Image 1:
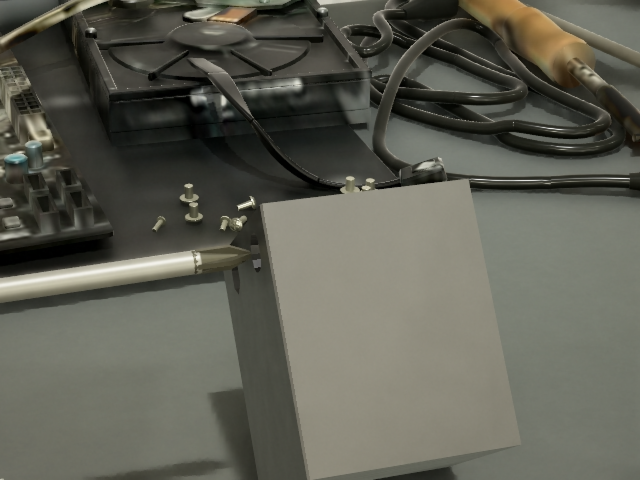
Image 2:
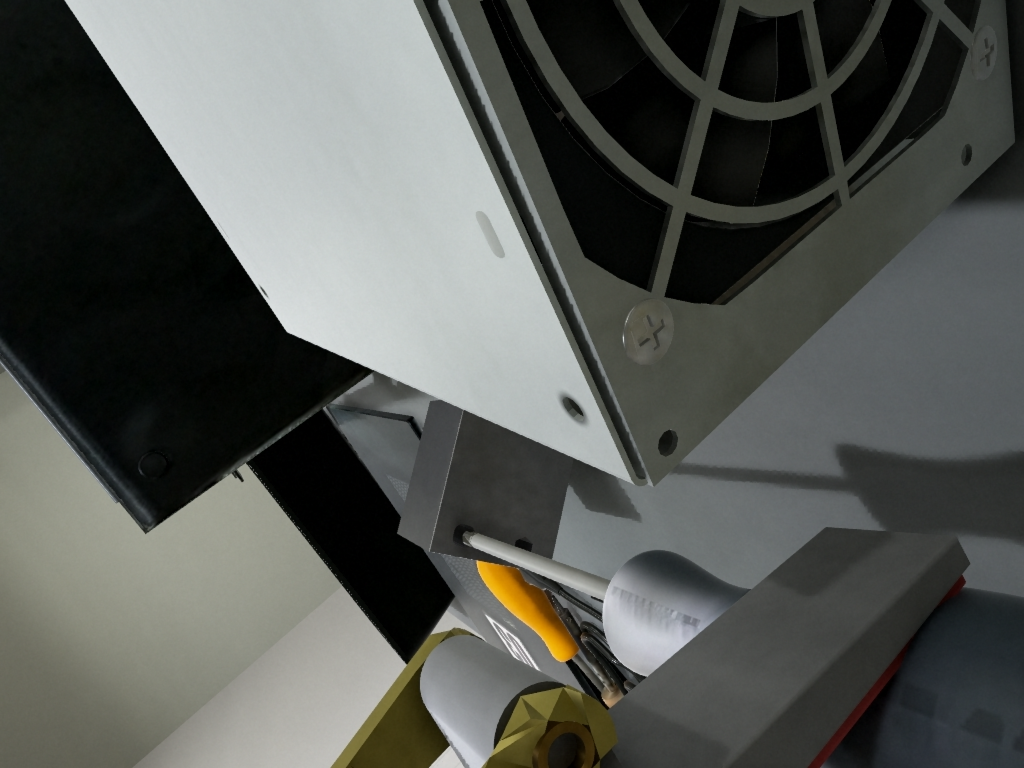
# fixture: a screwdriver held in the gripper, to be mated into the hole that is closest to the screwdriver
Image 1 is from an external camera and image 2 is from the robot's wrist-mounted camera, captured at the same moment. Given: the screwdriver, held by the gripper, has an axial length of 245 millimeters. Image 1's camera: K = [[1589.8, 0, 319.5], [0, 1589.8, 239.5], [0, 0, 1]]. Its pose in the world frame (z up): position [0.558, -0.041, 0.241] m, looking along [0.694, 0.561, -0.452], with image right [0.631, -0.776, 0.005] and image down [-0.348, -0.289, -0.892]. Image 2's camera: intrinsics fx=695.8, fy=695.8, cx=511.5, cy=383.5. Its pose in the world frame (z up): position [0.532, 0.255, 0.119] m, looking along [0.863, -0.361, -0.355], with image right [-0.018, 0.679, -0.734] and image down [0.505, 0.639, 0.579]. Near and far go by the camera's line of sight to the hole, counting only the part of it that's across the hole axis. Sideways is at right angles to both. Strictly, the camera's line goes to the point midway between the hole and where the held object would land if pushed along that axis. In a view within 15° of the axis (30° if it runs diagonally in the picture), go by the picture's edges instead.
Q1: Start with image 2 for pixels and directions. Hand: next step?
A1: It's lined up and straight, so slide it straight in.
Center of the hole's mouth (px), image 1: (255, 252)
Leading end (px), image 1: (250, 254)
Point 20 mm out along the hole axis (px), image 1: (171, 263)
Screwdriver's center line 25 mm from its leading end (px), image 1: (145, 269)
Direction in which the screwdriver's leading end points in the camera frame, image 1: [0.96, -0.14, 0.24]
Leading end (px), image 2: (464, 535)
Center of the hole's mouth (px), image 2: (463, 535)
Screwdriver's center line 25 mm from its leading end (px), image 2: (488, 545)
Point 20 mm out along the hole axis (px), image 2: (481, 543)
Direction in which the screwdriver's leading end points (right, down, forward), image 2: [-0.42, 0.06, 0.91]
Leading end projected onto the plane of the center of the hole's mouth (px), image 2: (463, 535)
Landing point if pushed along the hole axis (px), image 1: (255, 253)
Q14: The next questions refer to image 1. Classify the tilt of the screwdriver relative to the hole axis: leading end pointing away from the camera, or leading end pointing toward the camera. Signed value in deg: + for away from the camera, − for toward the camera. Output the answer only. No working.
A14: -1
